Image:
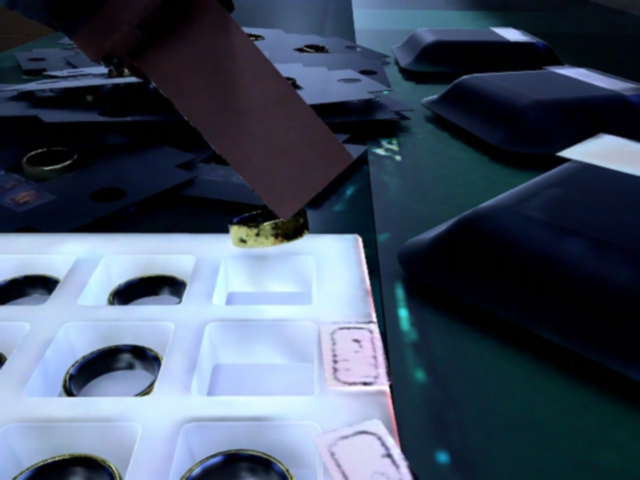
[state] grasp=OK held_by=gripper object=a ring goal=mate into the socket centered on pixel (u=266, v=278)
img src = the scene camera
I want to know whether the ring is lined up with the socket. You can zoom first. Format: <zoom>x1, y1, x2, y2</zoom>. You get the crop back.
<zoom>190, 160, 400, 370</zoom>
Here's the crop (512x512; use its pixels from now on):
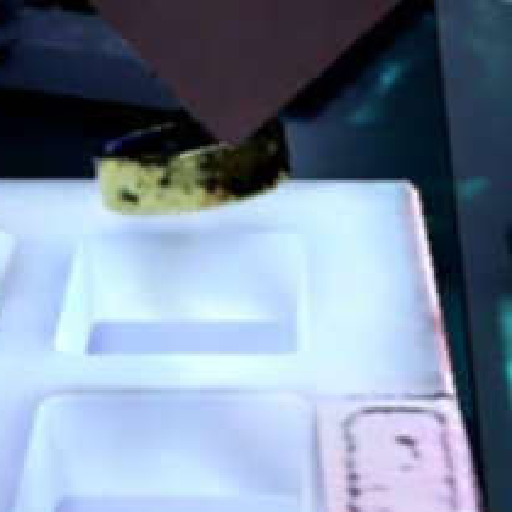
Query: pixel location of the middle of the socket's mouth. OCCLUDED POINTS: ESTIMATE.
(187, 289)
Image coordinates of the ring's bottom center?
(197, 192)
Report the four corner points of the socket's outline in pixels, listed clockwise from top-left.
(82, 233), (302, 234), (306, 352), (54, 353)
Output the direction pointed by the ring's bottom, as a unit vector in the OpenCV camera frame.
[0.14, 0.97, 0.21]
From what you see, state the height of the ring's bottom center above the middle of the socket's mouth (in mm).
5.9 mm
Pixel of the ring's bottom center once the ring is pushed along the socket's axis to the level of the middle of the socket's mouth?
(198, 234)
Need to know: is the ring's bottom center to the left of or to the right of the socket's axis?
Right
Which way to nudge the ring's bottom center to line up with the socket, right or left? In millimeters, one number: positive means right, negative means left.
-1.5
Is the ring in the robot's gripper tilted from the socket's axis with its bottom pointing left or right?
Right
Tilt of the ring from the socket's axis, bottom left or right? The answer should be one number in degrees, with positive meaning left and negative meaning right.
-8
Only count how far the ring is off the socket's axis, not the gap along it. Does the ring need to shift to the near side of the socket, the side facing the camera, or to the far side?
near
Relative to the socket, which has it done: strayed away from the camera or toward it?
away
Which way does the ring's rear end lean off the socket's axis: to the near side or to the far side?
Far side
